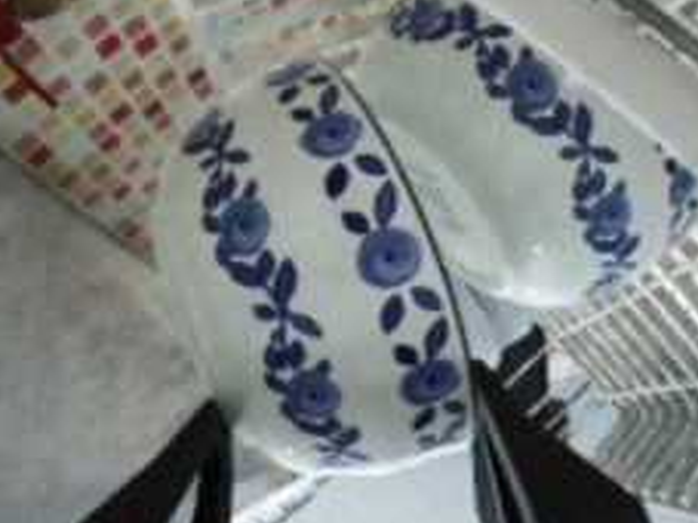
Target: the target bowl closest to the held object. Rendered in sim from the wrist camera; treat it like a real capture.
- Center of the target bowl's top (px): (429, 207)
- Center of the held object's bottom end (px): (374, 255)
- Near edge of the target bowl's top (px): (461, 181)
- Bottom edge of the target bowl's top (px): (503, 300)
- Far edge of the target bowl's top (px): (407, 225)
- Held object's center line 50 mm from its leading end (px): (247, 306)
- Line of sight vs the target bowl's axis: 74 degrees
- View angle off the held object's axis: 78 degrees
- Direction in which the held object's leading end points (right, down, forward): [0.91, -0.37, 0.18]
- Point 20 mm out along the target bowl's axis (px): (389, 240)
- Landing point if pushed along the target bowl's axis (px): (431, 208)
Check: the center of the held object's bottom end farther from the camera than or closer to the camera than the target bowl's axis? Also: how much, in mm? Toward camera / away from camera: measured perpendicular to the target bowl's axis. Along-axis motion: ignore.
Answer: Unclear from this view: probably between 6 mm closer and 12 mm farther. I'd look again from closer, or from another side.
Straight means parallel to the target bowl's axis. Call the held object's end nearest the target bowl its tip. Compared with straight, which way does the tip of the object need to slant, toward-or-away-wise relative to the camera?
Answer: Toward the camera
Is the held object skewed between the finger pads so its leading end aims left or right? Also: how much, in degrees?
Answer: Right, 70 degrees
